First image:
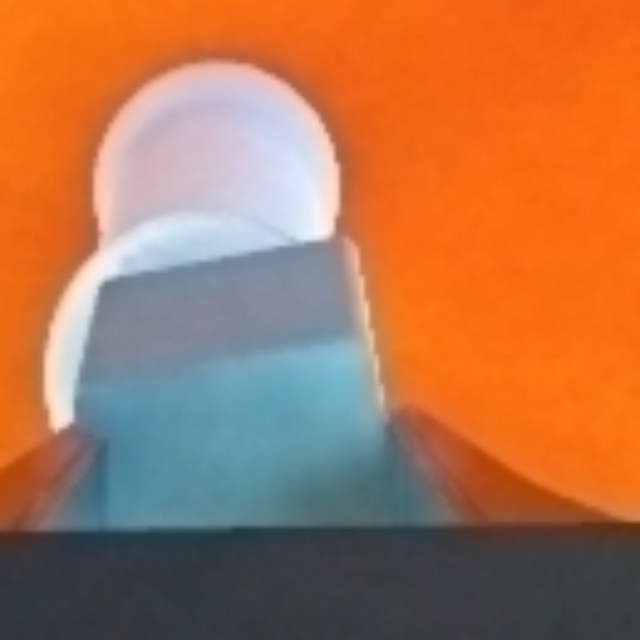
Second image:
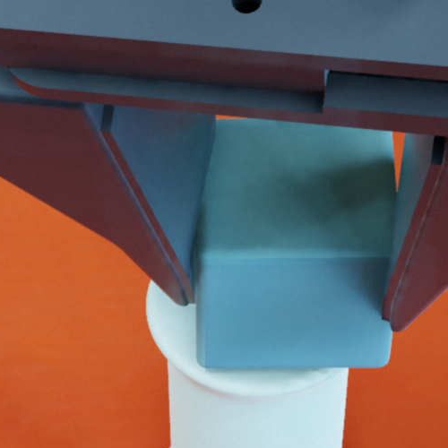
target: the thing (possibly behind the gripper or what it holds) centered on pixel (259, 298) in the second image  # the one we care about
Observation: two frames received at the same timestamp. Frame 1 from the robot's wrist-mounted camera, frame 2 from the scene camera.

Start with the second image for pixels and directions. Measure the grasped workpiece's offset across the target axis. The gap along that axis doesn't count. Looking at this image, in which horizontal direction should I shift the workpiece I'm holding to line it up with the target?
To the left.
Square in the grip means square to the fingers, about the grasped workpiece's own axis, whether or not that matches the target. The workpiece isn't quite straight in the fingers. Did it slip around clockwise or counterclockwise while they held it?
It slipped around counterclockwise, 9 degrees.
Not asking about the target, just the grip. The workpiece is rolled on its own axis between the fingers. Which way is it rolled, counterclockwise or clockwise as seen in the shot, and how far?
Counterclockwise, 9°
